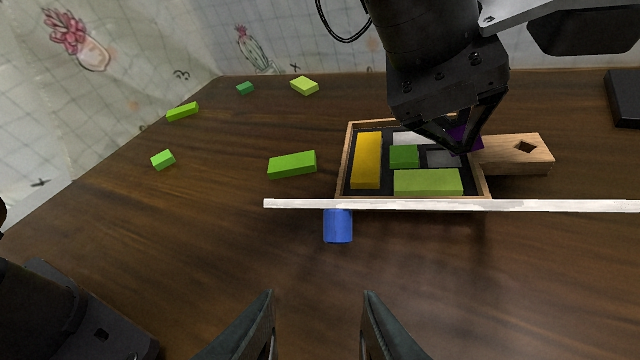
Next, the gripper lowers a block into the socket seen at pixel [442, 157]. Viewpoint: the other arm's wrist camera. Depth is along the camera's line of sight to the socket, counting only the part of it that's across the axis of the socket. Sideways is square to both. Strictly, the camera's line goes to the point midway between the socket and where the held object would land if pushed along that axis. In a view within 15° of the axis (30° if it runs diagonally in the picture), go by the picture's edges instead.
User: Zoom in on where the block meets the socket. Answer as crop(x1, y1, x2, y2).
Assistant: crop(390, 60, 540, 210)
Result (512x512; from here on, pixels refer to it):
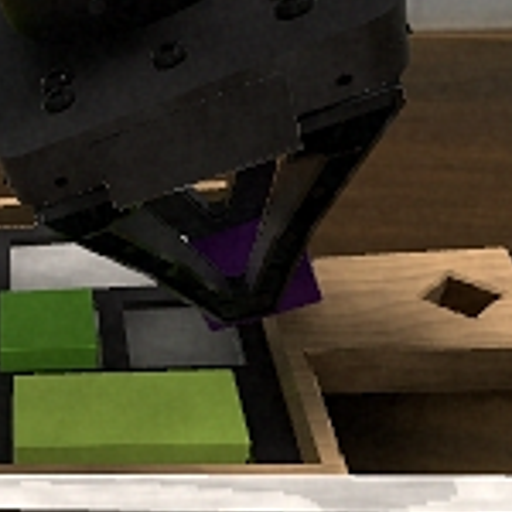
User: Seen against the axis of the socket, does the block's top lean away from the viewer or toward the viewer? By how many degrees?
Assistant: 14° toward
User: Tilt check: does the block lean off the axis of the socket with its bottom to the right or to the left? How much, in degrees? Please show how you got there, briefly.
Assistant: Bottom at (256, 281)
10 mm back along its center line: (246, 258)
If it were straight, that would be at (262, 251)
The difference has a component of 15.0 px to the left
At about 4.22 px/mm, that's 15.0 / 4.22 = 3.6 mm
Its top leans asin(3.6 / 10) = 21° that way, so its bottom points to the right
=> 21° right
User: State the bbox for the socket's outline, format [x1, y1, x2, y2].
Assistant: [121, 296, 247, 367]
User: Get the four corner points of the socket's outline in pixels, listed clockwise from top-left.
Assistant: (121, 301), (228, 296), (247, 364), (130, 367)
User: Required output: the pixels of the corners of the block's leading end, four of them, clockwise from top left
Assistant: (197, 263), (302, 228), (323, 302), (210, 334)
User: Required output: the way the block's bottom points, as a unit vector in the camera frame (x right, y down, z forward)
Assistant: [0.60, 0.53, 0.60]
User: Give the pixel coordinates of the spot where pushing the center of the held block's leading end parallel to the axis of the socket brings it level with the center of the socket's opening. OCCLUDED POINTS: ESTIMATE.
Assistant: (247, 325)
